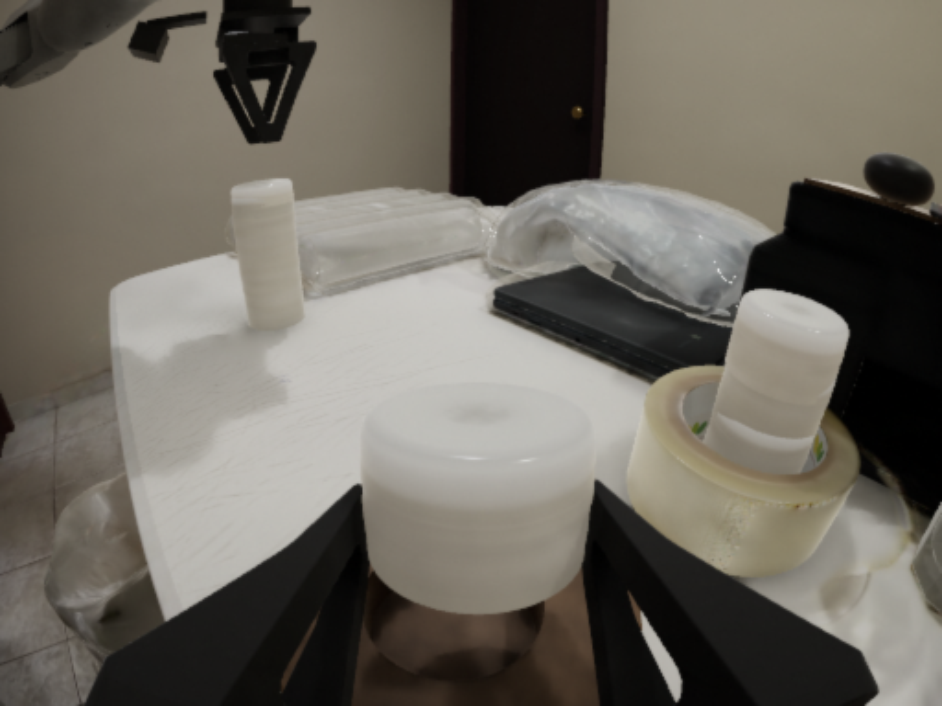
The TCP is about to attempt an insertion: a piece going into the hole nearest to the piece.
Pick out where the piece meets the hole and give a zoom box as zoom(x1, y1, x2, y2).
zoom(290, 246, 750, 706)
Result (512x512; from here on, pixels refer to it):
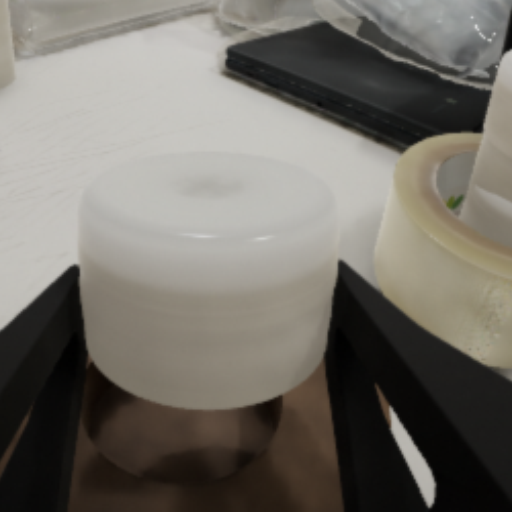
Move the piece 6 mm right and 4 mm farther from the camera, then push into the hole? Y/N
No. That move goes the wrong way. Tilt the piece's top 14.3° closer to the camera, pivoting on its leading end. Shift the piece 6 mm left and 4 mm farther from the camera. Then guide it straight in.
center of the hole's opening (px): (180, 394)
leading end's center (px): (206, 328)
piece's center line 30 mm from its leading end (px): (208, 205)
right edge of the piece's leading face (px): (324, 325)
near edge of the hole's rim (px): (178, 484)
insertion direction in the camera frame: [-0.02, 0.89, 0.45]
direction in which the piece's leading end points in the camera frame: [-0.01, 0.98, 0.22]
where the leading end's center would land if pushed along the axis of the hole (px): (203, 406)
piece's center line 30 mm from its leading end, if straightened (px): (210, 224)
